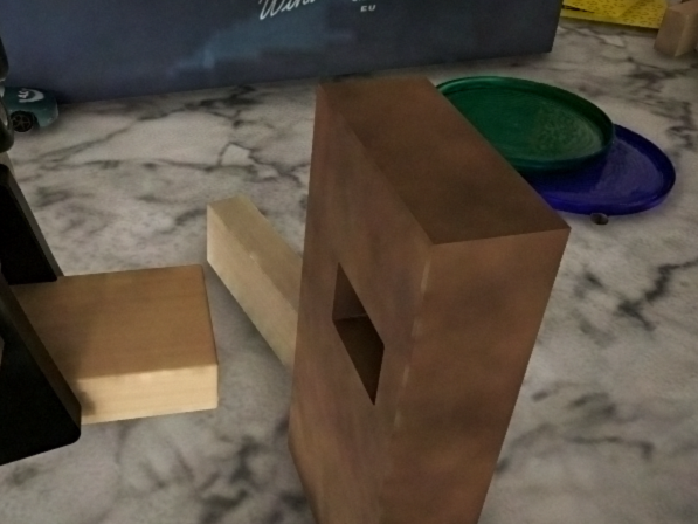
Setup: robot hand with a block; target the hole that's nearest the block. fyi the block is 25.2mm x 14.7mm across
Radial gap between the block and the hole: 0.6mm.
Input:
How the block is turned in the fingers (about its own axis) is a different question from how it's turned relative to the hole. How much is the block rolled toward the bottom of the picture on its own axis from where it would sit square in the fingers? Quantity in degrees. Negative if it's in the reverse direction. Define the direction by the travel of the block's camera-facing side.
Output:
10

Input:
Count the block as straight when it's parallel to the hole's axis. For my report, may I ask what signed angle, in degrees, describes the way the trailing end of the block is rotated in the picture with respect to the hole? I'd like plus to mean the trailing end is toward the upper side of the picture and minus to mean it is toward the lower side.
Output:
+2°

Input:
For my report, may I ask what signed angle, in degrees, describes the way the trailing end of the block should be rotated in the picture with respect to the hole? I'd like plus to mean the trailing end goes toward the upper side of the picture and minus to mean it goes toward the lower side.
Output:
-2°

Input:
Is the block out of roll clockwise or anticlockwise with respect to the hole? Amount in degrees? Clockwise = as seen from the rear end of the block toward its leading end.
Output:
11 deg clockwise

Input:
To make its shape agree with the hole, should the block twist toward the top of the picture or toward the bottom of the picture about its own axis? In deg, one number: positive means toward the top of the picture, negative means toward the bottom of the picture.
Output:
11

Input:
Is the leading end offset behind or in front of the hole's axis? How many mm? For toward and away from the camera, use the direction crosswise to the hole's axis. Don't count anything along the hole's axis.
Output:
6 mm behind

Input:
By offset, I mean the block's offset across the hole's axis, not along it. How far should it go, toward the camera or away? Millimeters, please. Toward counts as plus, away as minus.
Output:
+6 mm

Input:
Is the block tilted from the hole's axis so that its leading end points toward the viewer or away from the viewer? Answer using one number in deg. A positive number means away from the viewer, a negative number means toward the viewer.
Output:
-4

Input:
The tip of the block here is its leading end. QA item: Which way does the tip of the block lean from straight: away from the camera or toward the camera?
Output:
The tip leans 4° toward the camera.
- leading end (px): [210, 334]
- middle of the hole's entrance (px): [355, 331]
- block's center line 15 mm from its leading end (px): [132, 342]
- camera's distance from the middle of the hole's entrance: 16.4 cm
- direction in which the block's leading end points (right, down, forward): [0.98, -0.09, 0.18]
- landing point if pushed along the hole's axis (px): [344, 315]
